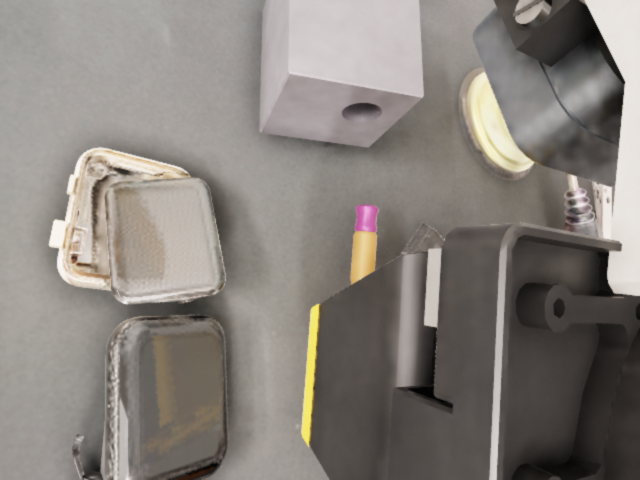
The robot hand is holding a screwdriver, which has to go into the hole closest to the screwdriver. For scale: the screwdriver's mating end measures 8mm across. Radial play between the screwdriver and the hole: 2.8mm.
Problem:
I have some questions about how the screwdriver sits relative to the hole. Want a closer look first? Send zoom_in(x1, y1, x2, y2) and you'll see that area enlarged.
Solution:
zoom_in(220, 60, 480, 320)
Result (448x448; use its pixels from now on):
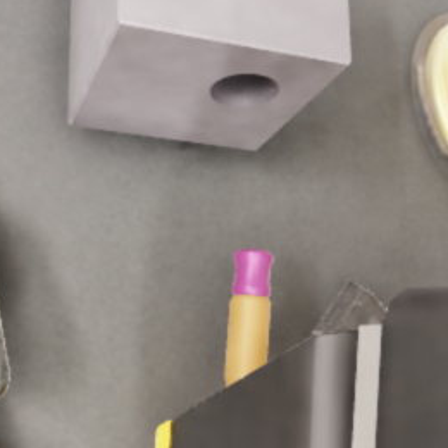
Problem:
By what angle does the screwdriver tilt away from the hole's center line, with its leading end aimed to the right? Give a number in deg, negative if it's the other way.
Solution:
5
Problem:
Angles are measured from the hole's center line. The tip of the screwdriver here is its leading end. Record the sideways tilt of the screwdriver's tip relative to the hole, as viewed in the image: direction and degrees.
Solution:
Right, 5°
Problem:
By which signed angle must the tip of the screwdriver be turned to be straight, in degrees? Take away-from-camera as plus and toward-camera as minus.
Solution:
+7°
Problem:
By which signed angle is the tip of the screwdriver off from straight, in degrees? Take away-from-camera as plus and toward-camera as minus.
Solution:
-7°
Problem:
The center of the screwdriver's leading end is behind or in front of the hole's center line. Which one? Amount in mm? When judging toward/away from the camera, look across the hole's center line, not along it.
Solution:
behind, 9.2 mm
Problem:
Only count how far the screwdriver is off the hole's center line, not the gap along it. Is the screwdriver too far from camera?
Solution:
Yes
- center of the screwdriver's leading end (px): [254, 251]
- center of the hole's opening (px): [244, 90]
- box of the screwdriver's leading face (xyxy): [234, 248, 273, 255]
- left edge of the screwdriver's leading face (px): [234, 250]
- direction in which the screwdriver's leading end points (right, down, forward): [0.08, -0.99, 0.08]
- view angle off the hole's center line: 63°
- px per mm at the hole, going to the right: 5.1
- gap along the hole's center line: 30.0 mm
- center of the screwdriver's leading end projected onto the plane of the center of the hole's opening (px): [250, 111]
